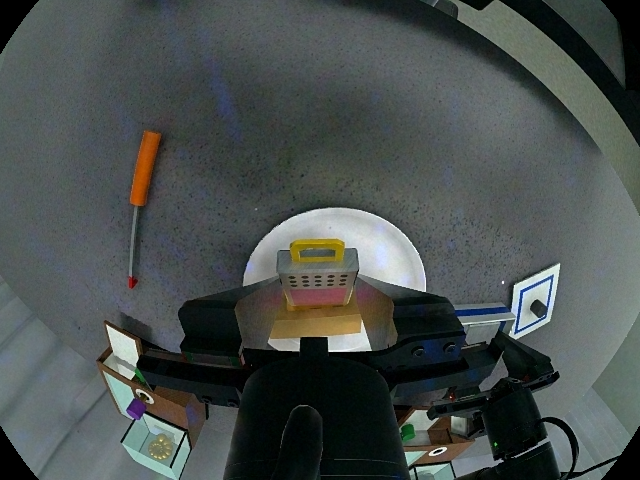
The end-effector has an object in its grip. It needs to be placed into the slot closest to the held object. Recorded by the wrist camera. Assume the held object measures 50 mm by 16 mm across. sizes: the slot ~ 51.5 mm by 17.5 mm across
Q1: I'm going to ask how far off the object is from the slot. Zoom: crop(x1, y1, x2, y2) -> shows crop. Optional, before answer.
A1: crop(280, 190, 430, 340)
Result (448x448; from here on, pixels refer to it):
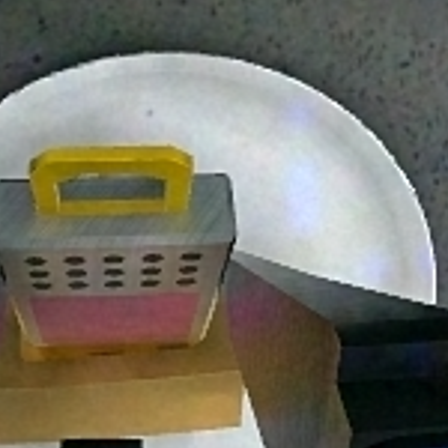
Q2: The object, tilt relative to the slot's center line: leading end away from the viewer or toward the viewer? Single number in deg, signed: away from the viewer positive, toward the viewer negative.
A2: 9
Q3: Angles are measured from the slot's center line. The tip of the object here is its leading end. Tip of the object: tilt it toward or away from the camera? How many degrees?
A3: Toward, 9°
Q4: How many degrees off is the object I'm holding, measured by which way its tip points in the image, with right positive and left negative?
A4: -4°
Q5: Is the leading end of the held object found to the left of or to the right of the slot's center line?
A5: right
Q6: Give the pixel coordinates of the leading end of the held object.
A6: (115, 319)
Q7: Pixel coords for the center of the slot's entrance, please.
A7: (107, 327)
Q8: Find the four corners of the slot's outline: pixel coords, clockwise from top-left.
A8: (20, 308), (192, 292), (198, 346), (19, 361)
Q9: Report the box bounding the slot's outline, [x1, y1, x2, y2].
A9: [19, 292, 198, 361]
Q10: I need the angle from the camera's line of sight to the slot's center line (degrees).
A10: 26
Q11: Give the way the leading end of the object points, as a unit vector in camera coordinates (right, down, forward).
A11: [0.00, 0.52, 0.85]
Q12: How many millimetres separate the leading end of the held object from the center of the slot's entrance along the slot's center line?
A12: 5 mm
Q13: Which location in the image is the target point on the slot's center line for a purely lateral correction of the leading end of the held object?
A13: (104, 320)
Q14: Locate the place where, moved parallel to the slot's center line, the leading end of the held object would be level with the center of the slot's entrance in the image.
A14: (117, 326)
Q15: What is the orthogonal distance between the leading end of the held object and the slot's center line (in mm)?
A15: 3
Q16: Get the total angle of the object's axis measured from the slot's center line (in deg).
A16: 10
